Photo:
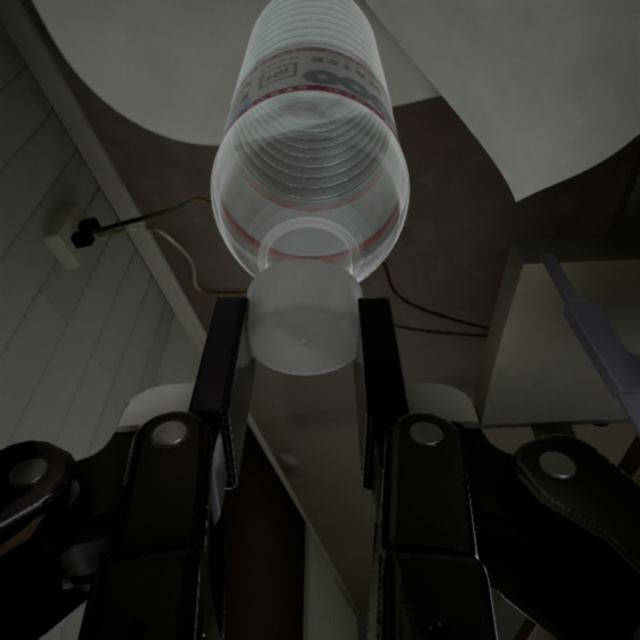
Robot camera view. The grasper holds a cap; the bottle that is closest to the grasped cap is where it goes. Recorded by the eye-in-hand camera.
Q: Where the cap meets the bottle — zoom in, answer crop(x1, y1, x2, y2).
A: crop(180, 80, 470, 370)
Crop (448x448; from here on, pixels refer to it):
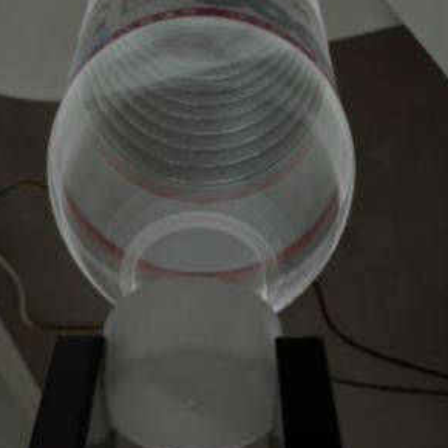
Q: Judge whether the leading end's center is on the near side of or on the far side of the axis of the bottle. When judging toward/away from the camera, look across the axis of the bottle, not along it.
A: Near side
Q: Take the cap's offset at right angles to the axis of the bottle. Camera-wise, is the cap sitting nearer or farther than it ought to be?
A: nearer
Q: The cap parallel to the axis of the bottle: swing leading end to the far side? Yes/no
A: Yes
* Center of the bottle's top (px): [199, 283]
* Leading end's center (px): [193, 340]
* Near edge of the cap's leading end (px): [195, 275]
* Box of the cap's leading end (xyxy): [103, 276, 282, 395]
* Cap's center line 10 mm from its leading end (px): [192, 391]
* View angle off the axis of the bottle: 38°
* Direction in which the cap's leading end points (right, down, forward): [-0.01, -0.77, 0.64]
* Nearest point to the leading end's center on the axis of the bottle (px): [197, 374]
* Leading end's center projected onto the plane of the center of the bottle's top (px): [196, 250]
